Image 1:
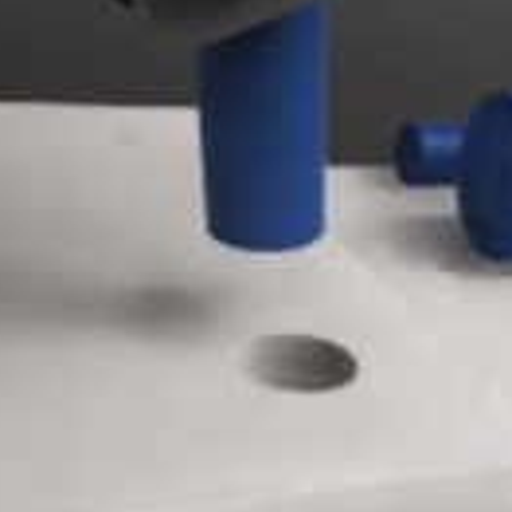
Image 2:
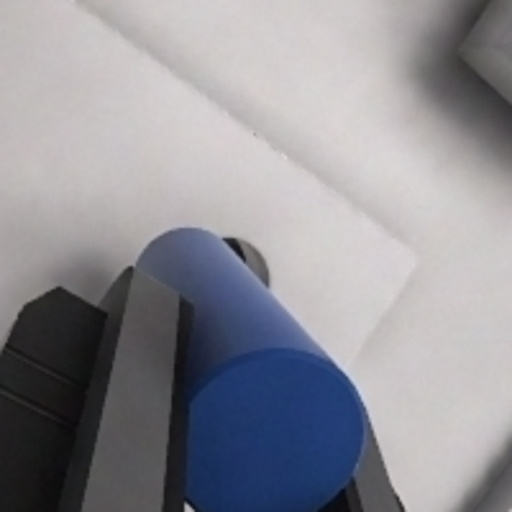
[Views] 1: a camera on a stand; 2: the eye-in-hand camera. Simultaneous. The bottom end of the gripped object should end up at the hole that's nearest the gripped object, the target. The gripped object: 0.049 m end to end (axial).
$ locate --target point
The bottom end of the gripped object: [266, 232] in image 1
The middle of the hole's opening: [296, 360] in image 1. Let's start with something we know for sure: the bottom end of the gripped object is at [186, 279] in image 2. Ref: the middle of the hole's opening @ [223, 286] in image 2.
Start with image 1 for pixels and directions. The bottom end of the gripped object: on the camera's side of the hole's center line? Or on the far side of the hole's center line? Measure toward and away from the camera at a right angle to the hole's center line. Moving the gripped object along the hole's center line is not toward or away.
far side

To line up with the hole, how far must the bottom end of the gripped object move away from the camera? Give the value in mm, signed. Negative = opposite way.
-9.6

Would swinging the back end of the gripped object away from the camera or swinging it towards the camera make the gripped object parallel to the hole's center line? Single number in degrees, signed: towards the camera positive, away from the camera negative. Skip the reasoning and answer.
0.9
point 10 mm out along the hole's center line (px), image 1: [302, 292]
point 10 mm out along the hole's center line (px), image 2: [240, 300]
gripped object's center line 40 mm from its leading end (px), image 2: [244, 396]
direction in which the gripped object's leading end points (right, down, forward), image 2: [-0.14, -0.33, 0.93]
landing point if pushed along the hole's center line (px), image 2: [169, 261]
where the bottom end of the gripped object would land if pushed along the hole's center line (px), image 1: [260, 326]

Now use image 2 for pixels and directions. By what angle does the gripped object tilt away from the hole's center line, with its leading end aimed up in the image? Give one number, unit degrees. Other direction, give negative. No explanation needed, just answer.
2.4
